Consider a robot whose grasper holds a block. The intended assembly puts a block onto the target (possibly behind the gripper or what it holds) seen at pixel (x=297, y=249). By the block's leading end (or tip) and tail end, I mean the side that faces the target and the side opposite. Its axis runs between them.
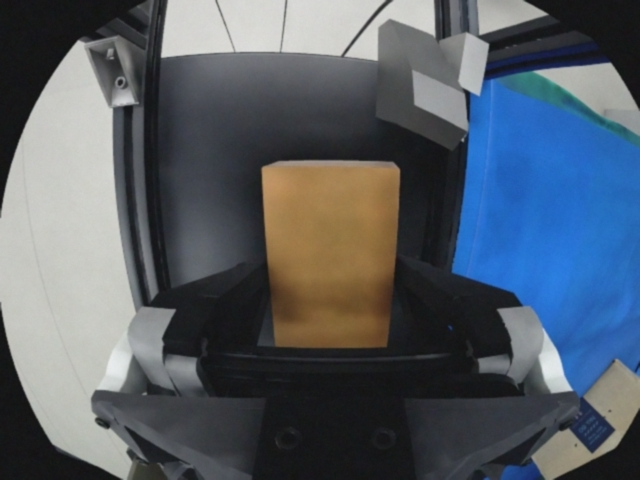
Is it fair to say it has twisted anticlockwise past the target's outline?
Yes
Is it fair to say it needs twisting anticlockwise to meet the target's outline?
No
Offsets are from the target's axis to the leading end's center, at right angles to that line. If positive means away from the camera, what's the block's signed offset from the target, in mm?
+6.1 mm
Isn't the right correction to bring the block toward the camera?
Yes
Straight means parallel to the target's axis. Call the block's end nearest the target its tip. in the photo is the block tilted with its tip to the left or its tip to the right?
right
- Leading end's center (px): (335, 253)
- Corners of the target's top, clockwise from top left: (161, 57), (437, 68), (396, 380), (194, 387)
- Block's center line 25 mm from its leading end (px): (335, 271)
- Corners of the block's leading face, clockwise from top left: (277, 161), (393, 161), (381, 328), (286, 327)
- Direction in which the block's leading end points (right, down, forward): [0.03, -0.32, 0.95]
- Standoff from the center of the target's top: 7.8 mm
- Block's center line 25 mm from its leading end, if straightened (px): (343, 270)
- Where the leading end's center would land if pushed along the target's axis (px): (333, 248)
